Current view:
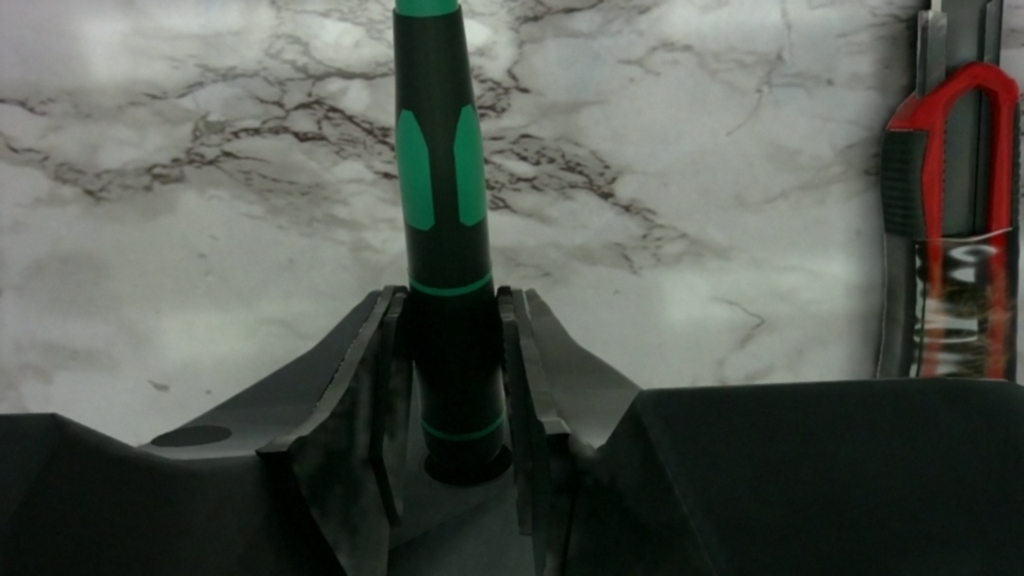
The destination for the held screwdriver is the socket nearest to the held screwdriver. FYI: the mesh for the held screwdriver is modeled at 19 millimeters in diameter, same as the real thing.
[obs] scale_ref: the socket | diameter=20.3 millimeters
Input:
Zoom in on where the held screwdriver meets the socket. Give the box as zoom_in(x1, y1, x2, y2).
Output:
zoom_in(300, 150, 680, 530)
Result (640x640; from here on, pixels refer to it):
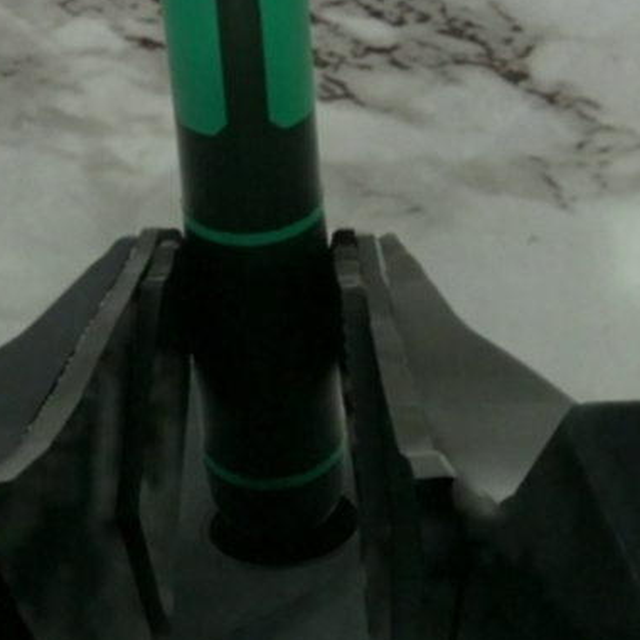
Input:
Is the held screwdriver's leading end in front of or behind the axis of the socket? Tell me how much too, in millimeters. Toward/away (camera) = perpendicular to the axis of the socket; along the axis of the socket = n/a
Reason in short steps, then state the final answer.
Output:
Leading end at (279, 496), socket at (283, 522)
Gap along the axis ≈ 2.2 mm
Pushed straight in, it lands at (280, 510)
Its miss has a component of 12.0 px away from the viewer
Scale that way ≈ 3.83 px/mm
Offset = 12.0 / 3.83 = 3.1 mm
Answer: Behind, 3.1 mm
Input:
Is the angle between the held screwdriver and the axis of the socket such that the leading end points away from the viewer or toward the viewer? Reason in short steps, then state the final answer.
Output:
If it were straight, the held screwdriver would be seen about 60° from end-on
It's seen about 43° from end-on
Its back end leans 60 - 43 = 17° toward the viewer, so its leading end points away from the viewer
Answer: Away
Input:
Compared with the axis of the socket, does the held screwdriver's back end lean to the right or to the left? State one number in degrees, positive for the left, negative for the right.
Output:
0
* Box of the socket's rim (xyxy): [208, 484, 358, 565]
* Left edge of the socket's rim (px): (208, 530)
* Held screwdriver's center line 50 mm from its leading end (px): (251, 189)
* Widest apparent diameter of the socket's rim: 151 px
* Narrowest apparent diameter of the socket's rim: 79 px
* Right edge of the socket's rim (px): (358, 514)
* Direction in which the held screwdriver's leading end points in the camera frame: [0.03, 0.82, 0.57]
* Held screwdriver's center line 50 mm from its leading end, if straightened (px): (247, 140)
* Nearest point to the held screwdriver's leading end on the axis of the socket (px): (282, 508)
